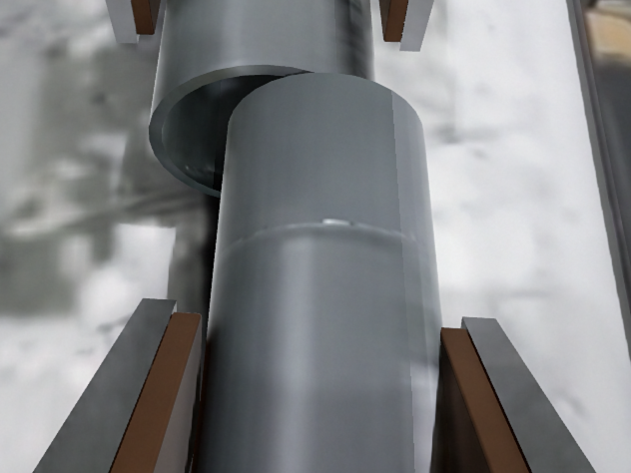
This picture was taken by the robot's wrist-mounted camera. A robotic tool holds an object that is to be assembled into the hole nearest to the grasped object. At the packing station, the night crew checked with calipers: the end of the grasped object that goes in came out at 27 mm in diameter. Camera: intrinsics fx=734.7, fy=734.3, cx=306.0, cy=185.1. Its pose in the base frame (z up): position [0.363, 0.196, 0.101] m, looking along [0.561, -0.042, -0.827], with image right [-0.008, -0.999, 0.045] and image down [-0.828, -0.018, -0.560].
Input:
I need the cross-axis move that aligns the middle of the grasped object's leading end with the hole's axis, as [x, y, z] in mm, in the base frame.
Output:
[0.1, 8.3, -4.1]
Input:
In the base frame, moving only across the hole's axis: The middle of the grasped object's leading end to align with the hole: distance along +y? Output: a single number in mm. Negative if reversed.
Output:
8
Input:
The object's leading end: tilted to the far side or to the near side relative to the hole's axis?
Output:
far side
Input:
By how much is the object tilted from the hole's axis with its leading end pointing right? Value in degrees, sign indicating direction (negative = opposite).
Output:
3
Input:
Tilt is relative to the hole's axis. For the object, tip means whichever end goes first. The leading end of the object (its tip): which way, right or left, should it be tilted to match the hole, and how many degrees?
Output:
Left, 3°
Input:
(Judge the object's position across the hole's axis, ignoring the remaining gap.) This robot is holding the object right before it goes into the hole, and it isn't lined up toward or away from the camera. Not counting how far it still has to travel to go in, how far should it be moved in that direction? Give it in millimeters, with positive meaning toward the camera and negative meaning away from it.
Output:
-4 mm
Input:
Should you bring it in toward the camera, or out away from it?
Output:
Out away from it
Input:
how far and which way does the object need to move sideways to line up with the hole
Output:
8 mm left
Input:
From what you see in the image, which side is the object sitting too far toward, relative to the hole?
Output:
The right
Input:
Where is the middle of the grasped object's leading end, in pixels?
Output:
(325, 140)
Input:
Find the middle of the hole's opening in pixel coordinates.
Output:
(265, 141)
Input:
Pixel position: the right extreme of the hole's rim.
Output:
(368, 141)
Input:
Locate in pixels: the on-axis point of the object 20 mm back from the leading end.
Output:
(320, 269)
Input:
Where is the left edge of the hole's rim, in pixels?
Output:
(161, 141)
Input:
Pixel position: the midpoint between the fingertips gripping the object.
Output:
(314, 378)
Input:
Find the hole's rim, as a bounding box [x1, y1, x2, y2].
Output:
[163, 72, 367, 195]
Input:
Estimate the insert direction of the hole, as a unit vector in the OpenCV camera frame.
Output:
[-0.01, -0.84, 0.54]
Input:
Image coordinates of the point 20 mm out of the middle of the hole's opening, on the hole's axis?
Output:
(261, 266)
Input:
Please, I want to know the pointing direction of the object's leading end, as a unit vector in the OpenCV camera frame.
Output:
[0.05, -0.82, 0.58]
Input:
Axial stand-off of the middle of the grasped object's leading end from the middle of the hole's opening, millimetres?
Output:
3 mm
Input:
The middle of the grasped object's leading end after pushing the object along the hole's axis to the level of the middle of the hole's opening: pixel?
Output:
(325, 125)
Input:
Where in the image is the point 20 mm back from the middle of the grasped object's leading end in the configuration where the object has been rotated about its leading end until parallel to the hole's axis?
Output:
(328, 272)
